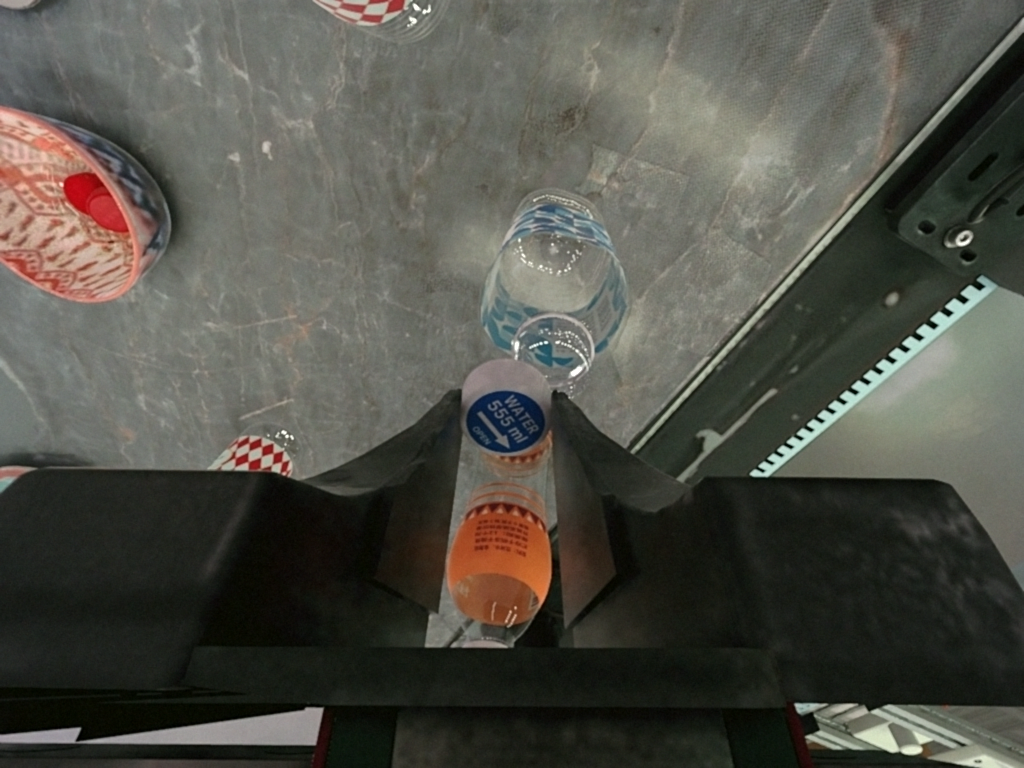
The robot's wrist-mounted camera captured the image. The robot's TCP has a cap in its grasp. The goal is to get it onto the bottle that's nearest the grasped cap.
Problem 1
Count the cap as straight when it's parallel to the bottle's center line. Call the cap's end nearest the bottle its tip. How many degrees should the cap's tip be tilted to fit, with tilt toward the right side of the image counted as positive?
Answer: 4.8°

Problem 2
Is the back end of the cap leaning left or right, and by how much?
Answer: Right, 4.8°

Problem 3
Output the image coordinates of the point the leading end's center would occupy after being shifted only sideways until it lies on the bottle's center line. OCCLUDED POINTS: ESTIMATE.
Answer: (552, 375)

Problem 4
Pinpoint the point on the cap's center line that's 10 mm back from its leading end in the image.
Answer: (505, 414)

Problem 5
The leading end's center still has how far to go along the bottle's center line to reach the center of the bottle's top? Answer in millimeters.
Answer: 2.3 mm

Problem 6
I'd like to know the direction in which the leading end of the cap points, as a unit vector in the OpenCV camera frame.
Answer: [0.01, -0.54, 0.84]

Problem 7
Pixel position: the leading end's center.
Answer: (506, 396)

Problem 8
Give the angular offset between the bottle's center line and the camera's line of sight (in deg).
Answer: 30.5 deg

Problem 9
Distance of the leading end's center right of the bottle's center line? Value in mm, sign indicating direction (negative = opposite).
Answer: -14.5

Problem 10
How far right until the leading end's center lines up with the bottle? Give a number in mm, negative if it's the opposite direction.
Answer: 14.5

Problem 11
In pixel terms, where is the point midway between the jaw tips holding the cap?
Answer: (506, 388)

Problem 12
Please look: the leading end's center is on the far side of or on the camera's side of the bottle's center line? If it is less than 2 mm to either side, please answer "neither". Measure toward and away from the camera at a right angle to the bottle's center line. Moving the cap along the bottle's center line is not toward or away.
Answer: Far side

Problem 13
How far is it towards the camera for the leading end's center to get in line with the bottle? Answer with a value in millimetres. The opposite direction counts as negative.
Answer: 10.1

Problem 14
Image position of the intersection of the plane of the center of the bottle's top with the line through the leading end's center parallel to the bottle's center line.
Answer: (507, 393)
